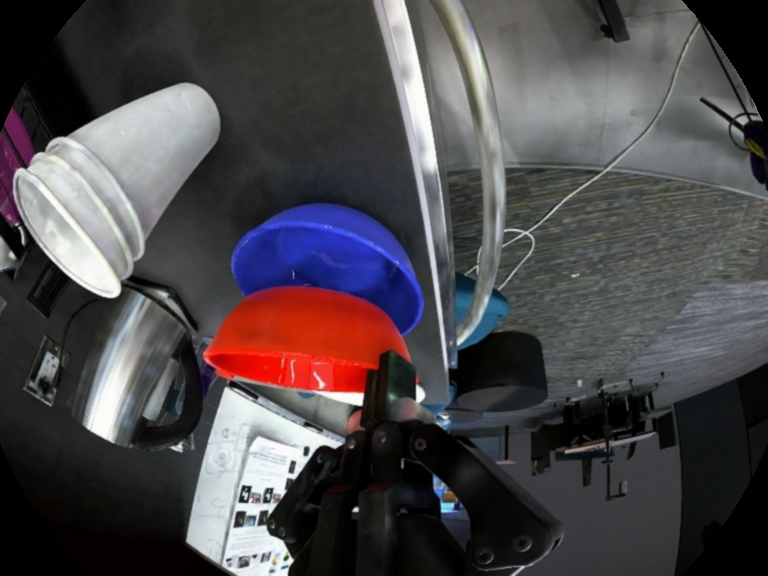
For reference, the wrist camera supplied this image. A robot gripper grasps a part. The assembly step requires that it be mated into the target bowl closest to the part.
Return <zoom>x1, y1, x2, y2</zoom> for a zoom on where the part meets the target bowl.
<zoom>160, 130, 470, 440</zoom>
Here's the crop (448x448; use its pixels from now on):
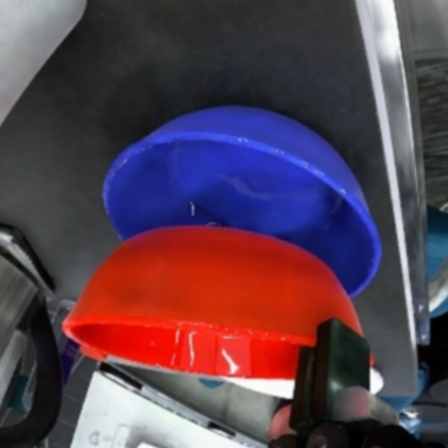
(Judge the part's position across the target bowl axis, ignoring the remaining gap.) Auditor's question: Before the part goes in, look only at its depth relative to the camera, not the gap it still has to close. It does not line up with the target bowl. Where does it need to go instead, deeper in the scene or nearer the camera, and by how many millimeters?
Nearer the camera, 6 mm
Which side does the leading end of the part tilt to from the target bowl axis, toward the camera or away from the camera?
toward
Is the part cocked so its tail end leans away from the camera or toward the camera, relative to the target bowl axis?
away
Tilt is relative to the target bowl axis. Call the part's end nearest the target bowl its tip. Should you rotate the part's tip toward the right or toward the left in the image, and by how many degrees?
Toward the right, 10°
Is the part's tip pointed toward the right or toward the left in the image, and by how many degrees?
Toward the left, 10°
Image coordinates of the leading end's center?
[225, 270]
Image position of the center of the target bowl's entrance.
[234, 246]
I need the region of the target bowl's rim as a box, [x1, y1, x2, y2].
[108, 140, 372, 310]
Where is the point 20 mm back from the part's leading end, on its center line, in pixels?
[221, 310]
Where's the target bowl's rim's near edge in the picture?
[265, 152]
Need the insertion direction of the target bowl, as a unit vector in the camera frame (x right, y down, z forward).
[0.14, -0.79, 0.60]
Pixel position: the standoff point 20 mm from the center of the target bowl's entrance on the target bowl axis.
[223, 281]
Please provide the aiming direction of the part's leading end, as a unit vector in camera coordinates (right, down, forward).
[0.02, -0.89, 0.45]
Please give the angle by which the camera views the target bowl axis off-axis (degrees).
59
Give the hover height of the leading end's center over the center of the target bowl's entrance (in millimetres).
11
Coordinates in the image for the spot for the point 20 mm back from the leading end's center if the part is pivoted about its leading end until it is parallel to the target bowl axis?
[214, 307]
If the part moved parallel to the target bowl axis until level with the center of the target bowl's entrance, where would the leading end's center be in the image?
[231, 252]
